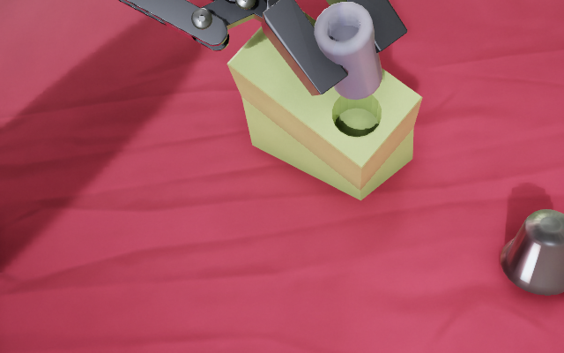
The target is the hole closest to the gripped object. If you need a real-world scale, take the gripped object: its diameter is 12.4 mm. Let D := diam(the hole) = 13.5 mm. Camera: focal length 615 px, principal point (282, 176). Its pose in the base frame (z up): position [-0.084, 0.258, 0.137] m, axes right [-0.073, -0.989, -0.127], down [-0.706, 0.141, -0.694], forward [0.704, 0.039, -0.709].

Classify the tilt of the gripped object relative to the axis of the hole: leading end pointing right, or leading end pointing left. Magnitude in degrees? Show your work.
Leading end at (357, 77)
20 mm back along its center line: (345, 37)
If it were straight, that would be at (358, 39)
The difference has a component of 12.7 px left
At about 4.68 px/mm, that's 12.7 / 4.68 = 2.7 mm
Its back end leans asin(2.7 / 20) = 8° that way, so its leading end points right
Answer: 8 degrees right

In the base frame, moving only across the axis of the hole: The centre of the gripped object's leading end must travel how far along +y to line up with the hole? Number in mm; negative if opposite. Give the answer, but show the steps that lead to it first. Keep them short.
Move right ≈ 0.1 mm, along [-0.17, -0.98, -0.06]
Move farther from the camera ≈ -3.0 mm, along [0.86, -0.18, 0.48]
y: 0.1 × -0.98 + -3.0 × -0.18 = 0.4 mm
Answer: 0.4

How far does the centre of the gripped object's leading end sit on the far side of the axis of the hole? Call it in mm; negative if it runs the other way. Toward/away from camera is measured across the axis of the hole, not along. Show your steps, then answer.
Leading end at (357, 77), hole at (356, 113)
Gap along the axis ≈ 16.5 mm
Pushed straight in, it lands at (356, 103)
Its miss has a component of 10.4 px farther from the camera
Scale that way ≈ 3.47 px/mm
Offset = 10.4 / 3.47 = 3.0 mm
Answer: 3.0

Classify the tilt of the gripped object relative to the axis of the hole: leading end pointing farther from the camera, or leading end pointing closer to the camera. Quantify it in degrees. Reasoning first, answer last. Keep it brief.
If it were straight, the gripped object would be seen about 24° from end-on
It's seen about 27° from end-on
Its back end leans 27 - 24 = 3° farther from the camera, so its leading end points closer to the camera
Answer: 3 degrees closer

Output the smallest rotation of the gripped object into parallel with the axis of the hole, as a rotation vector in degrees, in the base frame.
[6, -3, 4]

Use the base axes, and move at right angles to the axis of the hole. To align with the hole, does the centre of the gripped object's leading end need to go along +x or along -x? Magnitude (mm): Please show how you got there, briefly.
Move right ≈ 0.1 mm, along [-0.17, -0.98, -0.06]
Move farther from the camera ≈ -3.0 mm, along [0.86, -0.18, 0.48]
x: 0.1 × -0.17 + -3.0 × 0.86 = -2.6 mm
Answer: 2.6 mm -x

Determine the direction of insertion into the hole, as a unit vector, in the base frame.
[0.49, -0.03, -0.87]

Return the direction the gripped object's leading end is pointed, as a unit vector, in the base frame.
[0.43, -0.16, -0.89]

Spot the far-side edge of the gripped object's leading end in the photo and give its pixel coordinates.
(358, 55)

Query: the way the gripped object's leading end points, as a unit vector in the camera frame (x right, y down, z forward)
[0.24, 0.29, 0.93]

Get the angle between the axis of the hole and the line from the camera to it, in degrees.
21

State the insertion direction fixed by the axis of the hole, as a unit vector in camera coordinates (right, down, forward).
[0.11, 0.26, 0.96]

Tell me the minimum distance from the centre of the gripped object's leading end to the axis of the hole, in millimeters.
3.0
